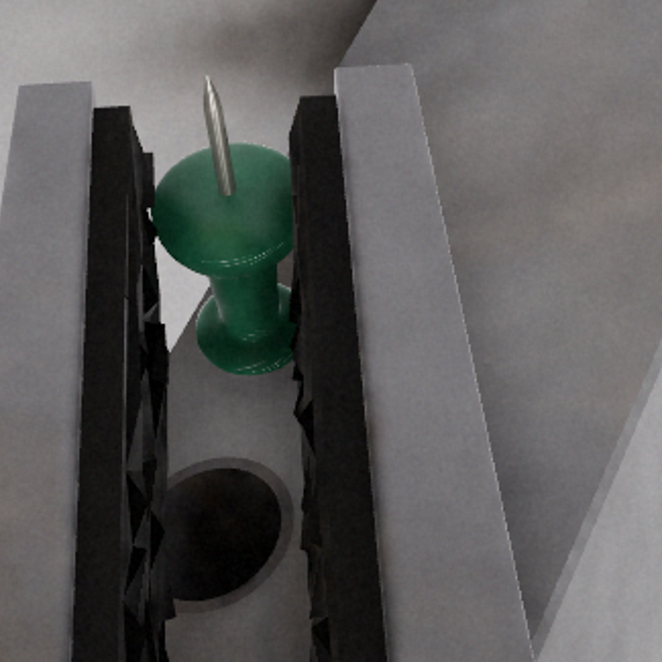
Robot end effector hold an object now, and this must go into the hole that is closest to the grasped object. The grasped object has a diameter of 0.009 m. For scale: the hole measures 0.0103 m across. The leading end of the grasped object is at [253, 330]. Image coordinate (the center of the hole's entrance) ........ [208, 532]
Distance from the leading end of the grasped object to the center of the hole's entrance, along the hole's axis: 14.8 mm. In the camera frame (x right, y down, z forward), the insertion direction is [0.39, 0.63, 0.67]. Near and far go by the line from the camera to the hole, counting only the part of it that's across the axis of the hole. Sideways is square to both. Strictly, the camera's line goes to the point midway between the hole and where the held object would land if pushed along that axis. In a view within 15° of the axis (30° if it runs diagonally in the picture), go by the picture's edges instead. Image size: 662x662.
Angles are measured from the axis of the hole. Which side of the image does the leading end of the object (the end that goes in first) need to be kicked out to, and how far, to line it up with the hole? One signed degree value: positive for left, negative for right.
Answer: -11°
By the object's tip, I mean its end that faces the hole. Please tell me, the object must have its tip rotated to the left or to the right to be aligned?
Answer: To the right.
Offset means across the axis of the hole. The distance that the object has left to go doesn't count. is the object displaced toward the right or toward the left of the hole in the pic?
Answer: toward the right
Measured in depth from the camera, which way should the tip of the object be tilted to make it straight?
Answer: Toward the camera
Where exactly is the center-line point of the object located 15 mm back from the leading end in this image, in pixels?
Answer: [222, 166]
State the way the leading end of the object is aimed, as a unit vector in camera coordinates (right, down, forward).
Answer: [0.16, 0.63, 0.76]
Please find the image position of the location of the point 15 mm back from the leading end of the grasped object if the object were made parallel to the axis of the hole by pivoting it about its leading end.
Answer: [159, 167]
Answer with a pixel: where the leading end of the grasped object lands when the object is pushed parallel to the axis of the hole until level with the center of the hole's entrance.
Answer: [329, 463]
